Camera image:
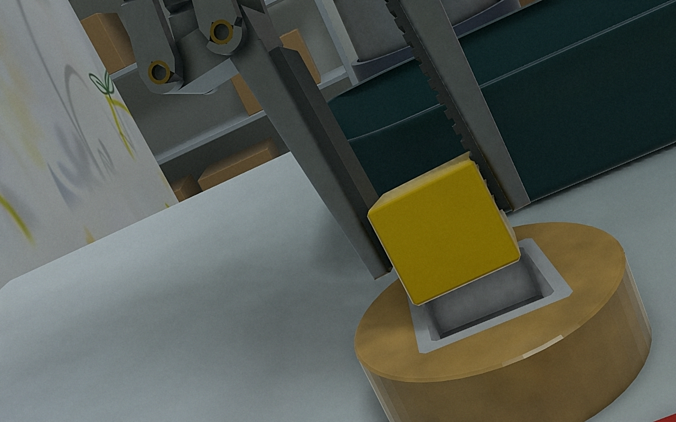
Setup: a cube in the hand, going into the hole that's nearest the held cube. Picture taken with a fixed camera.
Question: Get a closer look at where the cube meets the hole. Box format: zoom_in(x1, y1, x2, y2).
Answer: zoom_in(340, 132, 630, 422)
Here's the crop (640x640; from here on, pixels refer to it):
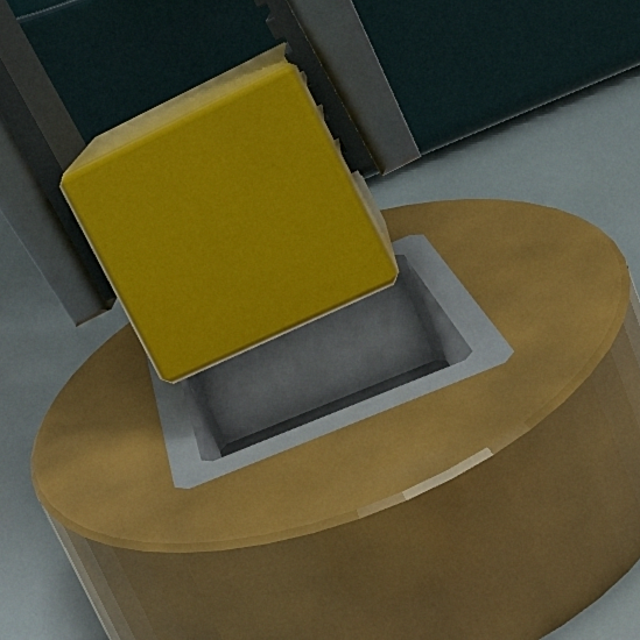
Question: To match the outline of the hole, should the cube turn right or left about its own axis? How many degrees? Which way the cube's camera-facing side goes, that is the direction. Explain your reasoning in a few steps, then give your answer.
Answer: Across its leading end, its midline runs from (174, 353) to (395, 252)
Matched to the hole, that would run from (173, 356) to (394, 249)
So it's rolled about 6° left
Answer: right, 6 deg
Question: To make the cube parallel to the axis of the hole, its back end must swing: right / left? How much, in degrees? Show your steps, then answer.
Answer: Leading end at (282, 303)
20 mm back along its center line: (206, 155)
If it were straight, that would be at (219, 157)
The difference has a component of 11.1 px left
At about 8.63 px/mm, that's 11.1 / 8.63 = 1.3 mm
Its back end leans asin(1.3 / 20) = 4° that way, so its leading end points right
Answer: right, 4 deg
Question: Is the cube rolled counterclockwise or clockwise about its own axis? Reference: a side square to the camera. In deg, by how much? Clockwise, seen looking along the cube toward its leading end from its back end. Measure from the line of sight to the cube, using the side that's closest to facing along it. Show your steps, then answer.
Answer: Across its leading end, its midline runs from (174, 353) to (395, 252)
Square to the camera, that would run from (173, 356) to (393, 249)
So it's rolled about 7° clockwise
Answer: clockwise, 7 deg
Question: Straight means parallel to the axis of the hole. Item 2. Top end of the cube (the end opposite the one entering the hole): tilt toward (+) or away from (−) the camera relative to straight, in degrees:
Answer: -11°
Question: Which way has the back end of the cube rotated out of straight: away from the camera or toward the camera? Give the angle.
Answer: Away from the camera, 11°
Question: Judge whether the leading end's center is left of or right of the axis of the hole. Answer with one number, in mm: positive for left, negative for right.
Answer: 0.7
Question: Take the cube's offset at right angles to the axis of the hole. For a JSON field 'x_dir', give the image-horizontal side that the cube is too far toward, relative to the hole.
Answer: left
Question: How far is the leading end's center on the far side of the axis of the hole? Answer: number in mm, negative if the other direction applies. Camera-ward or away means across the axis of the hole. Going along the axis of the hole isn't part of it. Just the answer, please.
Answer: 2.0
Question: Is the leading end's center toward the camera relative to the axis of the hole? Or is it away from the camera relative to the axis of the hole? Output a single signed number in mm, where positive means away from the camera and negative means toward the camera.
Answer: 2.0
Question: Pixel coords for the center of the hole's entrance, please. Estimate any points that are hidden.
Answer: (309, 350)
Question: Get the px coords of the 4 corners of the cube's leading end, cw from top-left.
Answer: (183, 320), (388, 226), (404, 282), (163, 390)
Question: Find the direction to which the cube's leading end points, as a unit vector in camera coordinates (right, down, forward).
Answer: [0.46, 0.88, 0.06]
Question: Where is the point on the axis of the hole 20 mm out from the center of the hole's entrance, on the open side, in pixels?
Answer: (246, 205)
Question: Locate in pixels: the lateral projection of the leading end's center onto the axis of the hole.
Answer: (290, 308)
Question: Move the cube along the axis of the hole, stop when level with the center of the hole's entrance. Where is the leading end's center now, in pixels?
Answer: (300, 345)
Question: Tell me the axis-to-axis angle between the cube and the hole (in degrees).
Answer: 12 deg
